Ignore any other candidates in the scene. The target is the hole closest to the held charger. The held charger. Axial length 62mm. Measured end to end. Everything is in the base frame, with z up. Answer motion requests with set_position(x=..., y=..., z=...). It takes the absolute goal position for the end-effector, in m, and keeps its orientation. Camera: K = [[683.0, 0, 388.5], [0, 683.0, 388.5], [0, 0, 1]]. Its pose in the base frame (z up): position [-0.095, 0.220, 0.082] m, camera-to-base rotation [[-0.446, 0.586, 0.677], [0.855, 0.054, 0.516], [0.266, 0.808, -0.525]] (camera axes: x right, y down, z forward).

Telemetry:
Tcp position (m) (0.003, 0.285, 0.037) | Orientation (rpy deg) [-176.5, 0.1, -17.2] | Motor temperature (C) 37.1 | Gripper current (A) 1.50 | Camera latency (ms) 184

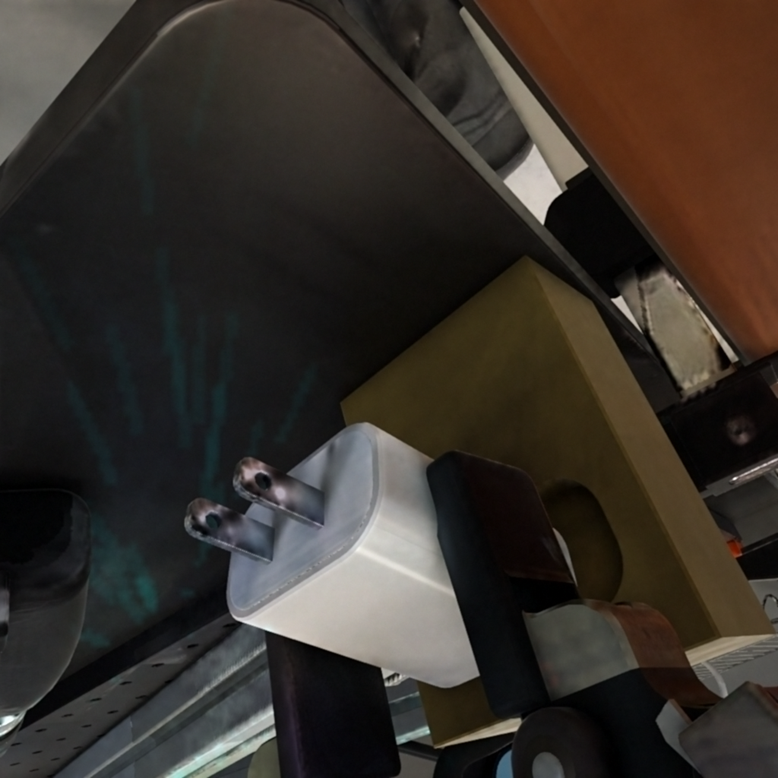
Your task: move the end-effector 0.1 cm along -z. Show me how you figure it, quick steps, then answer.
Now at (0.003, 0.285, 0.037)
Move by (0.000, 0.000, -0.001)
x: 0.003 + 0.000 = 0.003
y: 0.285 + 0.000 = 0.285
z: 0.037 - 0.001 = 0.036
So: set_position(x=0.003, y=0.285, z=0.036)
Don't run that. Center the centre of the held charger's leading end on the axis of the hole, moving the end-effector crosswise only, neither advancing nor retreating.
set_position(x=0.001, y=0.286, z=0.030)
